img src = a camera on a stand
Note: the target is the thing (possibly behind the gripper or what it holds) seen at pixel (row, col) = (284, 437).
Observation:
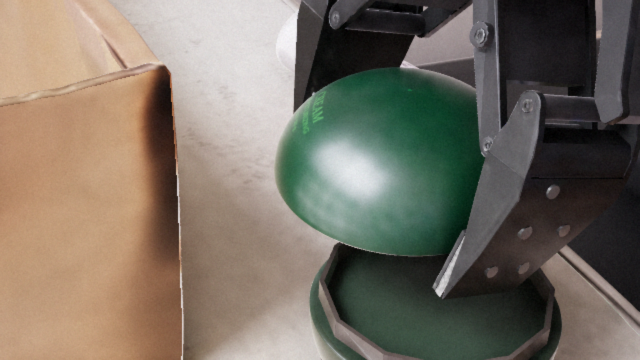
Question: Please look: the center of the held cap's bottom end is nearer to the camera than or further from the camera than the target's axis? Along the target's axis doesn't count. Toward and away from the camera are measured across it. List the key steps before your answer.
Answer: Bottom at [401, 173], target at [437, 284]
Gap along the axis ≈ 26.4 mm
Pushed straight on, it lands at [393, 244]
Its miss has a component of 34.3 px further from the camera
Scale that way ≈ 2.03 px/mm
Offset = 34.3 / 2.03 = 16.9 mm
=> further
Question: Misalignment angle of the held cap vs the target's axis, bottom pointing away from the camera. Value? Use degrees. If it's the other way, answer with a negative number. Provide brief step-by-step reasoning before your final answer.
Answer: If it were straight, the held cap would be seen about 57° from end-on
It's seen about 53° from end-on
Its back end leans 57 - 53 = 4° nearer to the camera, so its bottom points further from the camera
=> 4
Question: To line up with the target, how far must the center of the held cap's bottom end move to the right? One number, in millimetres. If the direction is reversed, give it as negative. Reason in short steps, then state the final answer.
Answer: Bottom at [401, 173], target at [437, 284]
Gap along the axis ≈ 26.4 mm
Pushed straight on, it lands at [393, 244]
Its miss has a component of 48.6 px to the left
Scale that way ≈ 3.3 px/mm
Offset = 48.6 / 3.3 = 14.7 mm
=> 14.7
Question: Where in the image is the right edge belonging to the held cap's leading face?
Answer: [529, 189]
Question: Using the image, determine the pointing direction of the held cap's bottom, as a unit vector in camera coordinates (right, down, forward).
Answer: [-0.04, 0.80, 0.61]
